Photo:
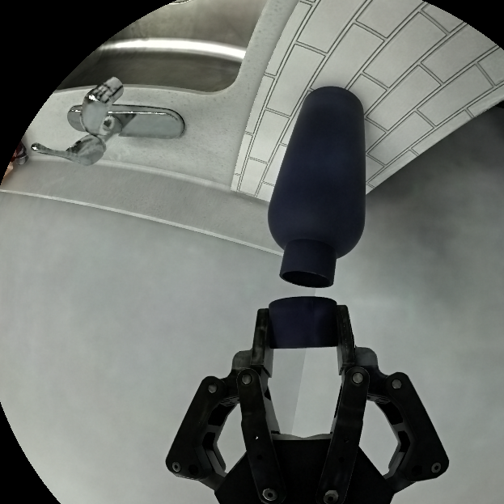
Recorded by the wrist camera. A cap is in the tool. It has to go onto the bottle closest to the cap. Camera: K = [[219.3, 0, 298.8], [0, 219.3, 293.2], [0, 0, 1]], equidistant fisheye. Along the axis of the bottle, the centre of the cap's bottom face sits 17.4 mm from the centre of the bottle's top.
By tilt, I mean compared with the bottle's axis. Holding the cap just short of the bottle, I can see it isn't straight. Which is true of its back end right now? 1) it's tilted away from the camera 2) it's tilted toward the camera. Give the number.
2

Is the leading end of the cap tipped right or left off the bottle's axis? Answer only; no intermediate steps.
Left

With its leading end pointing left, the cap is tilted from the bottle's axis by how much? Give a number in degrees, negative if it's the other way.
+11.0

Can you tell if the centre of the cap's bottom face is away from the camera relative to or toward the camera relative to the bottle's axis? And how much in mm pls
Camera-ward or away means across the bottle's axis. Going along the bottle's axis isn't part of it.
Unclear from this view: somewhere between 12 mm toward and 1 mm toward. A closer look or another angle would help.
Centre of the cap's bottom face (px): (302, 304)
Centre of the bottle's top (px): (306, 279)
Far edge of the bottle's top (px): (305, 286)
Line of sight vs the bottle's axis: 73.6 deg
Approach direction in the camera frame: [0.16, -0.96, 0.22]
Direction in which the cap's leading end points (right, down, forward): [-0.03, -0.97, 0.26]
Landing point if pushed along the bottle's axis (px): (307, 277)
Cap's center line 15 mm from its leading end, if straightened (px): (298, 327)
